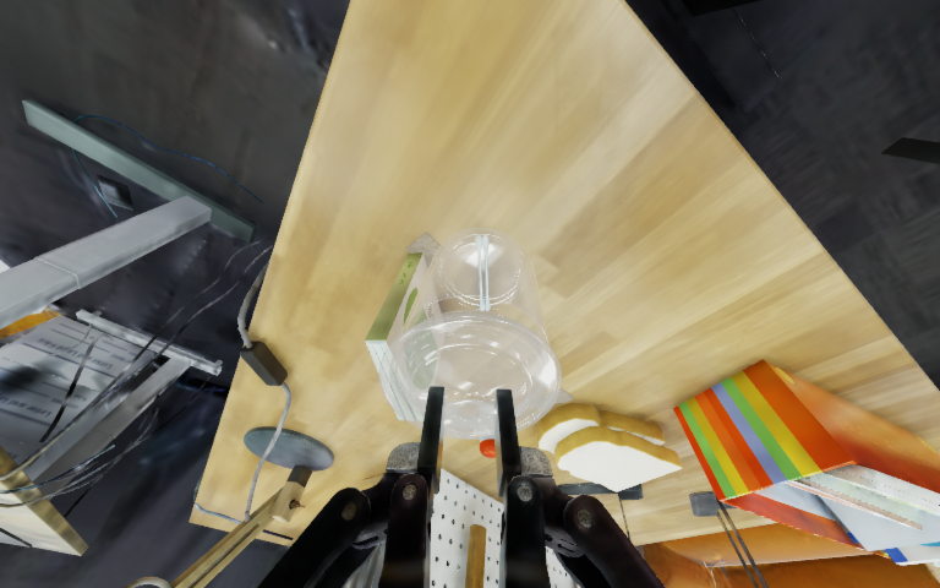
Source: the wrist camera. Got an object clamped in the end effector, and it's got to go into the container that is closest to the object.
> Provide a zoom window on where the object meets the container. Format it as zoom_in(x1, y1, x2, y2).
zoom_in(320, 190, 600, 470)
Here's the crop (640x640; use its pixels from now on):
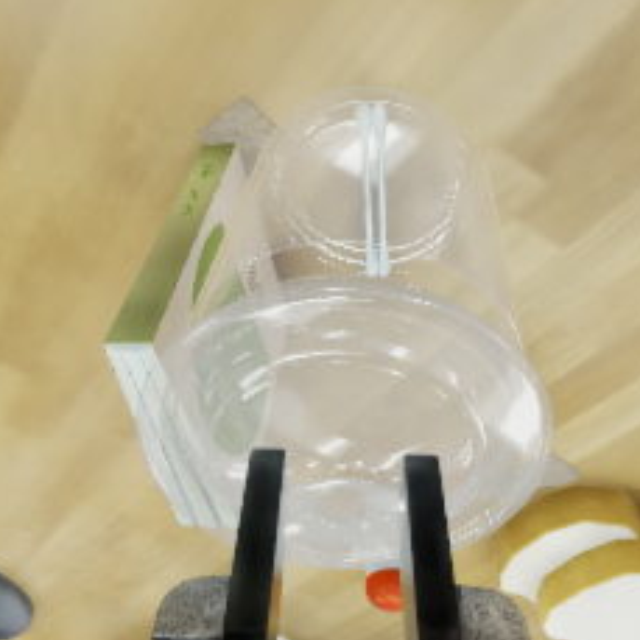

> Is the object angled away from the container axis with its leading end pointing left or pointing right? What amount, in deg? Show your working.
Leading end at (345, 413)
30 mm back along its center line: (342, 525)
If it were straight, that would be at (332, 533)
The difference has a component of 9.0 px right
At about 4.92 px/mm, that's 9.0 / 4.92 = 1.8 mm
Its back end leans asin(1.8 / 30) = 3° that way, so its leading end points left
Final answer: 3° left

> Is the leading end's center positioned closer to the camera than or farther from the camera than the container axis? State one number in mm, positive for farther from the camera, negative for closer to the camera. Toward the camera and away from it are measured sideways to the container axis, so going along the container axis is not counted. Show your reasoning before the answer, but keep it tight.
Leading end at (345, 413), container at (353, 371)
Gap along the axis ≈ 17.0 mm
Pushed straight in, it lands at (350, 359)
Its miss has a component of 12.1 px closer to the camera
Scale that way ≈ 2.54 px/mm
Offset = 12.1 / 2.54 = 4.8 mm
Final answer: -4.8

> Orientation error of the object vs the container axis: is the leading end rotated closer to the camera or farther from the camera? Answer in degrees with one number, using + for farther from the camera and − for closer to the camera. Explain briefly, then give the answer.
If it were straight, the object would be seen about 53° from end-on
It's seen about 47° from end-on
Its back end leans 53 - 47 = 6° closer to the camera, so its leading end points farther from the camera
Final answer: 6

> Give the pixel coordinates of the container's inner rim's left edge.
(191, 354)

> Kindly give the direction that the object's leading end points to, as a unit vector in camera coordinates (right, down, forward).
[0.02, -0.54, 0.84]

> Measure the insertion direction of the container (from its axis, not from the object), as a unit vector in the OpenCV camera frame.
[0.09, -0.61, 0.78]

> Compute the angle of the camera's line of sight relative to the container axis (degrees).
50

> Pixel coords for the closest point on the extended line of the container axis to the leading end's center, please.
(348, 425)

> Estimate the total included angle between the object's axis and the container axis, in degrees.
7
